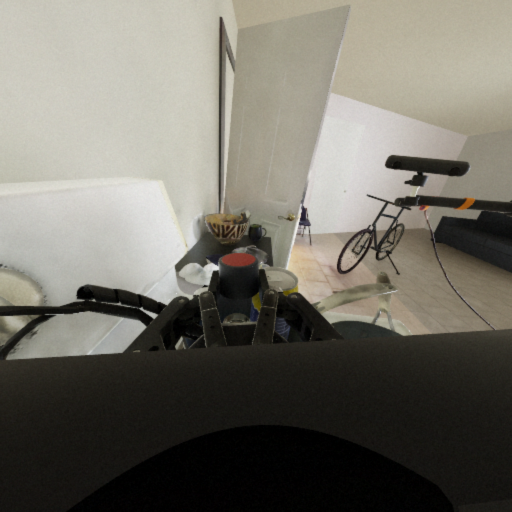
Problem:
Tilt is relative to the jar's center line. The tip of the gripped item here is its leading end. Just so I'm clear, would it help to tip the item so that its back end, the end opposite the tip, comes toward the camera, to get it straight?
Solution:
Yes

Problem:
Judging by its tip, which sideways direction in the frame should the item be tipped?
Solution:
Left

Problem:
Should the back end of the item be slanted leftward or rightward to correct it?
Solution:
It should be slanted rightward.
